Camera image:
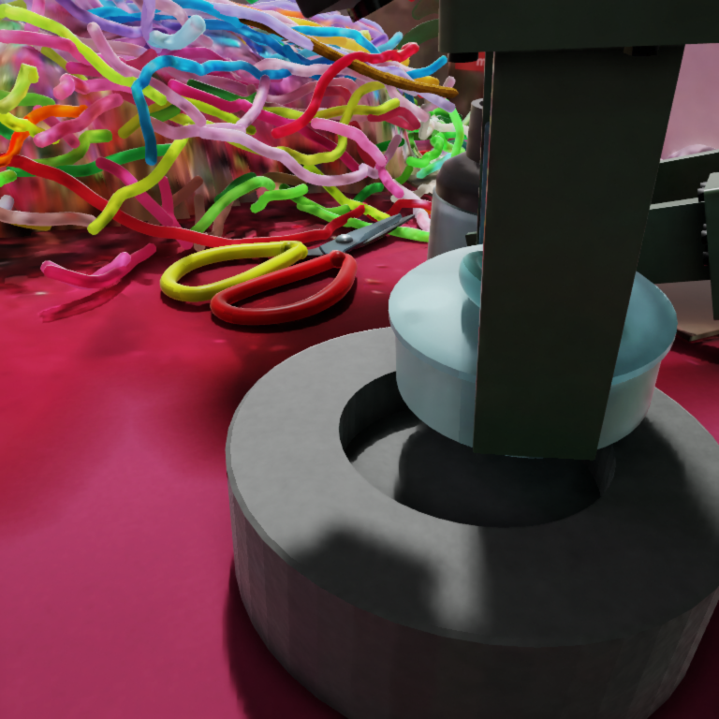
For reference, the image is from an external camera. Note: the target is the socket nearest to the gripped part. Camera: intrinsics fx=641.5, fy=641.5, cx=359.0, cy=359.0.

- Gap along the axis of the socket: 7 mm
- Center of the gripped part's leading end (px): [518, 376]
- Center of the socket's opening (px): [473, 430]
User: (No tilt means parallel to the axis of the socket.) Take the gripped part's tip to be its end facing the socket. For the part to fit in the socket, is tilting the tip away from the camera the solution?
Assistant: No
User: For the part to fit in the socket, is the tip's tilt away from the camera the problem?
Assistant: Yes
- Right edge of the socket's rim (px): [615, 456]
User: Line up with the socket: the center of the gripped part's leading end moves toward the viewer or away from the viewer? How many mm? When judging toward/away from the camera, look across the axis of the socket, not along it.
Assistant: Toward, 18 mm
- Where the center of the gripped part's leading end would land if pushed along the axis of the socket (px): [514, 398]
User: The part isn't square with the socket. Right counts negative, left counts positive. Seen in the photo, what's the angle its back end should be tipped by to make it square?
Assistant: -3°
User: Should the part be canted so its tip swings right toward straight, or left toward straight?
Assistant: Left
